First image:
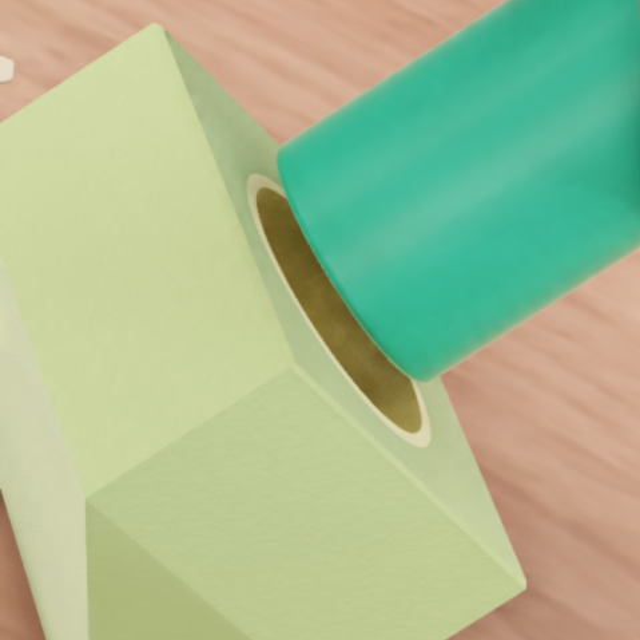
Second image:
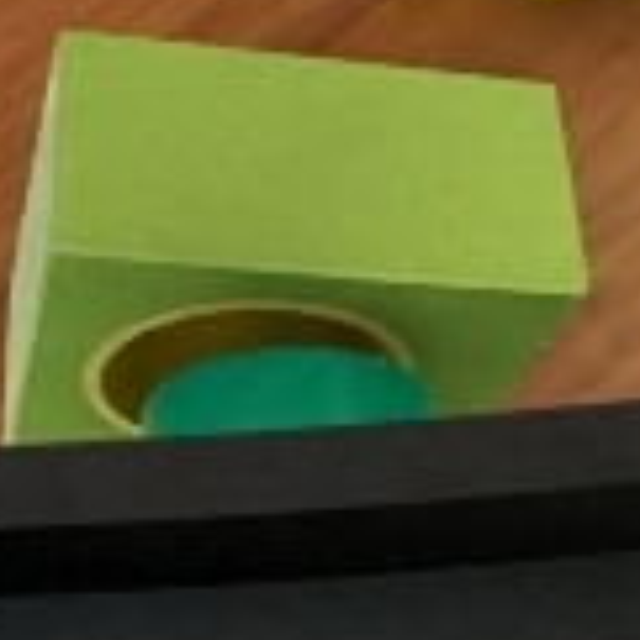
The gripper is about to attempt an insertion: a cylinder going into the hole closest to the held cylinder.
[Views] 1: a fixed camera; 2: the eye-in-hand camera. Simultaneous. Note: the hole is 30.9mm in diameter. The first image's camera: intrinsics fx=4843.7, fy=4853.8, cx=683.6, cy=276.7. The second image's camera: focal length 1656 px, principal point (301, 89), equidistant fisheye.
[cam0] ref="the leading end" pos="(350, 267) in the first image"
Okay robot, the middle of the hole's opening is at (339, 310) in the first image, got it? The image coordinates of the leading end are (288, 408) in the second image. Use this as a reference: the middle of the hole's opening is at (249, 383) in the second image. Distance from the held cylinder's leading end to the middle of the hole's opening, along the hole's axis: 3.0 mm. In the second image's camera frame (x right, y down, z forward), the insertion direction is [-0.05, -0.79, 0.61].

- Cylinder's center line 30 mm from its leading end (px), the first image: (587, 119)
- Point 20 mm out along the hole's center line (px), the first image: (495, 209)
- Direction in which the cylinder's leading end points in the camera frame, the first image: [-0.85, 0.52, 0.12]
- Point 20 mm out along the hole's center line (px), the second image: (256, 563)
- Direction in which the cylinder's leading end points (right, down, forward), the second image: [-0.05, -0.81, 0.58]
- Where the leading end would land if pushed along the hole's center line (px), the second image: (286, 382)
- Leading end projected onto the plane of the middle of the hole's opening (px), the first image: (326, 282)
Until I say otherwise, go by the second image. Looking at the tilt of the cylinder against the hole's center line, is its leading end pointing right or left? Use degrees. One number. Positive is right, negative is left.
0
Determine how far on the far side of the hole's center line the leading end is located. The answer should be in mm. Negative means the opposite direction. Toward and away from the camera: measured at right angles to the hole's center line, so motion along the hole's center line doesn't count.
0
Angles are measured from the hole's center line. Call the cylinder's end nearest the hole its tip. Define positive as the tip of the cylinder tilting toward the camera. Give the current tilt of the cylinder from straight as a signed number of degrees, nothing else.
2
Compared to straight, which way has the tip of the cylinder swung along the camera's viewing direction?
Toward the camera
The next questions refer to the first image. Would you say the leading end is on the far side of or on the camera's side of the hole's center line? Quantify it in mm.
Far side, 2 mm
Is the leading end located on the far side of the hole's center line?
Yes
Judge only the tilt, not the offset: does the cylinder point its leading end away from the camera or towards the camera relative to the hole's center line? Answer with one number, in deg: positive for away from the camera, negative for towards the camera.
-1
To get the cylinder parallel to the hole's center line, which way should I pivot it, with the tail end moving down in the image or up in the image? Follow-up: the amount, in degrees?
Up, 1°
